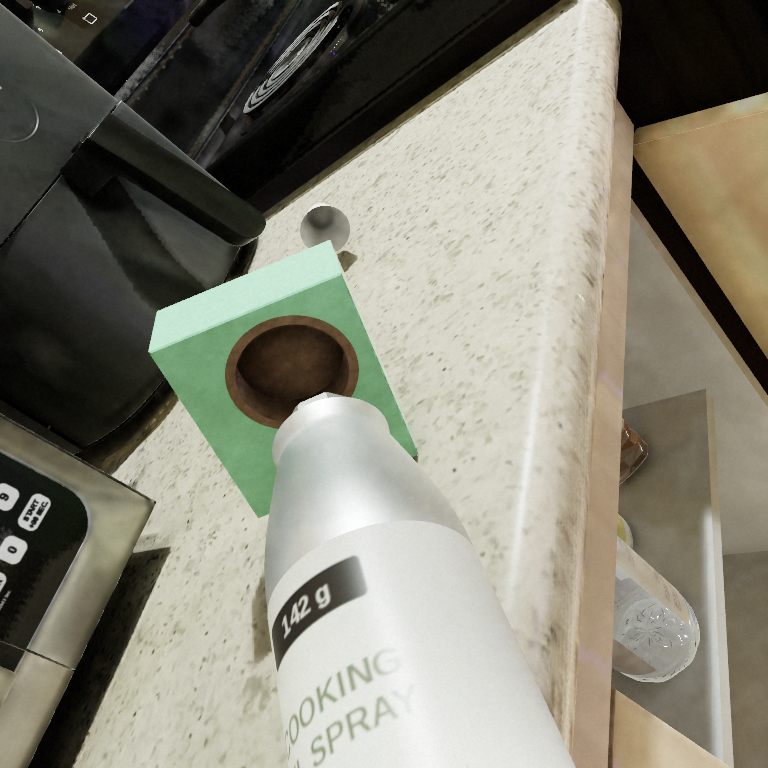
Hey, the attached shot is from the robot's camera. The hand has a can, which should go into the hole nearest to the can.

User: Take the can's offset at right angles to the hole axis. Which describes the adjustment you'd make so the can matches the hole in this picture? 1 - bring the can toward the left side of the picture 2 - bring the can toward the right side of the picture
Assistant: 1
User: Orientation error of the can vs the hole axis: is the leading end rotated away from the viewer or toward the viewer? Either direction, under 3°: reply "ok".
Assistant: toward
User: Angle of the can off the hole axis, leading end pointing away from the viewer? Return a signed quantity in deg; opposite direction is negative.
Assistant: -5
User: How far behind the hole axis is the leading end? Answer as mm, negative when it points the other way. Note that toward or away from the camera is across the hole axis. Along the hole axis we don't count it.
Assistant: -1
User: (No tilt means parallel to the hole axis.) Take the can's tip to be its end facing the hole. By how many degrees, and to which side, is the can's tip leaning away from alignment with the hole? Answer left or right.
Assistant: 4 degrees, left
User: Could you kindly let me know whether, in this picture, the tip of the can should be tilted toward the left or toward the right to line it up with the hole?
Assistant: The tip should be tilted toward the right.
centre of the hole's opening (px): (293, 375)
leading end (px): (325, 423)
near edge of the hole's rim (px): (284, 325)
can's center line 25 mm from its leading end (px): (341, 478)
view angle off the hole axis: 31°
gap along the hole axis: 34 mm
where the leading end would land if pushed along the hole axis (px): (314, 369)
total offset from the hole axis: 8 mm
